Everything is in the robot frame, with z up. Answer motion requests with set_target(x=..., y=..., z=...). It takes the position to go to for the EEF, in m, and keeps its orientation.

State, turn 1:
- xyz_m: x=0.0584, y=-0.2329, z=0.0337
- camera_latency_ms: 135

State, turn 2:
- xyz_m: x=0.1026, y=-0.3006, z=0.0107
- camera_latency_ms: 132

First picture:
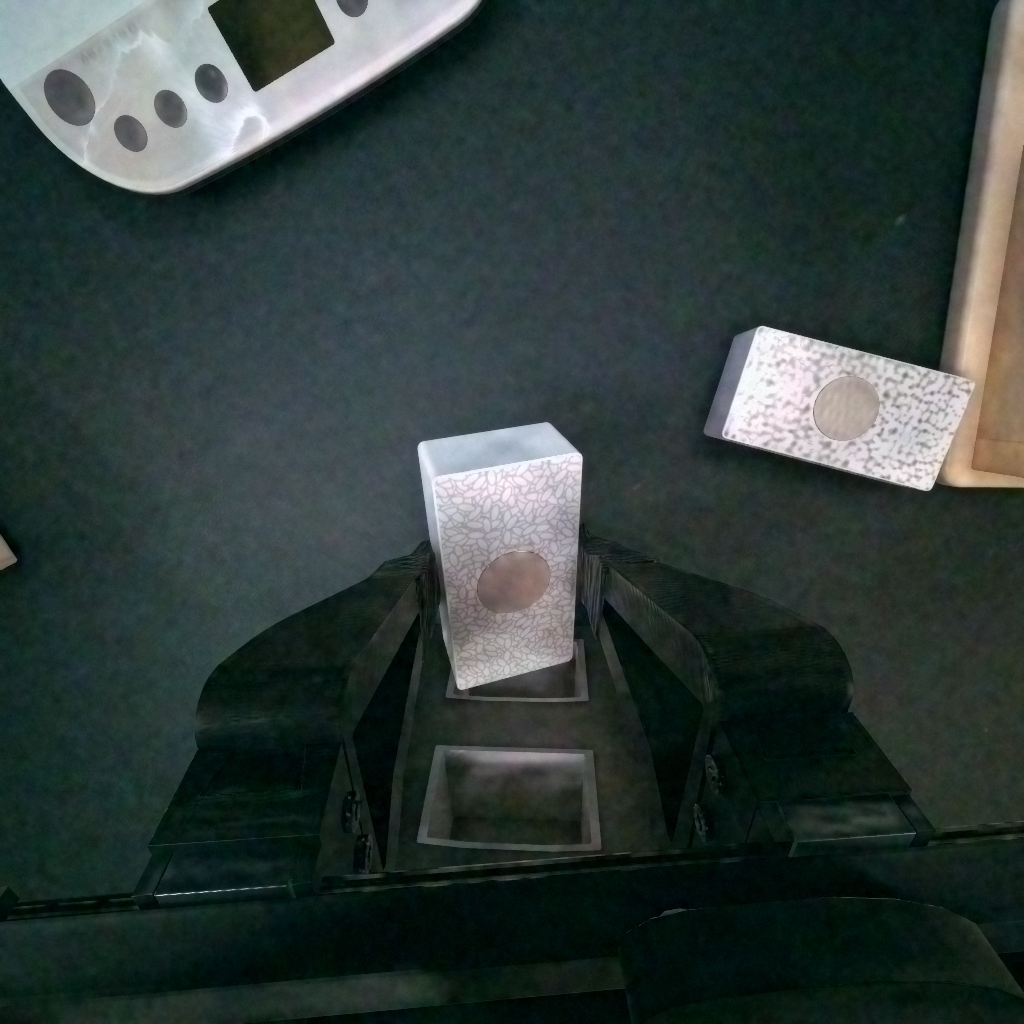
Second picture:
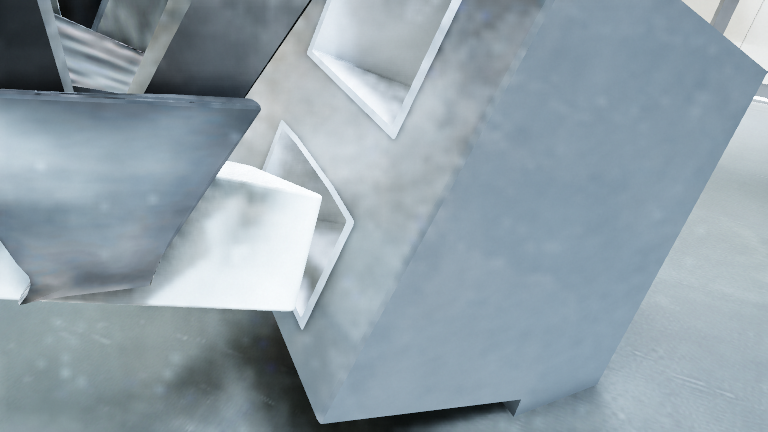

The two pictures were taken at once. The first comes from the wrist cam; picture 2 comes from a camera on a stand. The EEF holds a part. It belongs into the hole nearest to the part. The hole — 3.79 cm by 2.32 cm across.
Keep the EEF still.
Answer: set_target(x=0.1026, y=-0.3006, z=0.0107)
